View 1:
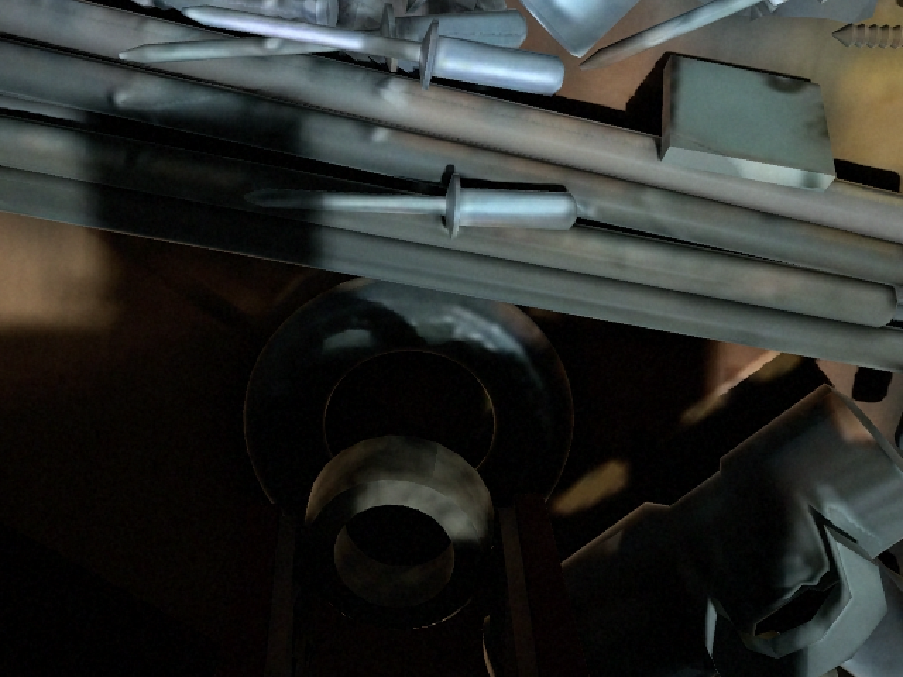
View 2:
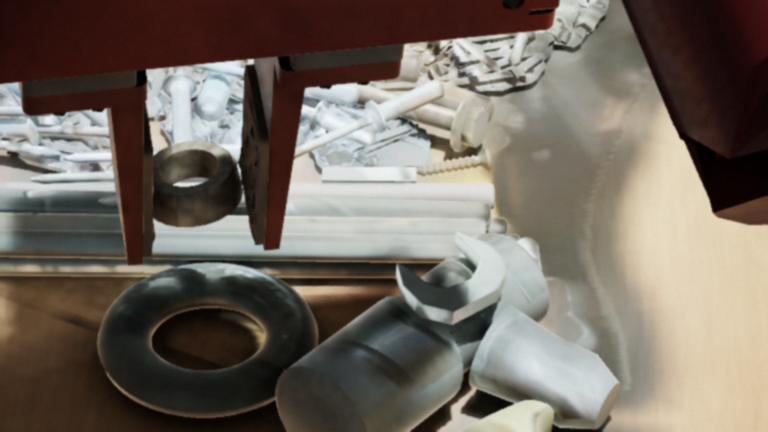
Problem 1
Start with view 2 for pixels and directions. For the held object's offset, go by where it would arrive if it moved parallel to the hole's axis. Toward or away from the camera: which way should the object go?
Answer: Toward the camera

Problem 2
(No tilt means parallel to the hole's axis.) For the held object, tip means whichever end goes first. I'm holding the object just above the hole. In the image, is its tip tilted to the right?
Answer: Yes

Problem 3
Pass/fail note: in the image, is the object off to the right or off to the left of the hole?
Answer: Off to the left

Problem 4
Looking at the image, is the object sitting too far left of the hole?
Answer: Yes

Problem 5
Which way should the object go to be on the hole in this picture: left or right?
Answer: right
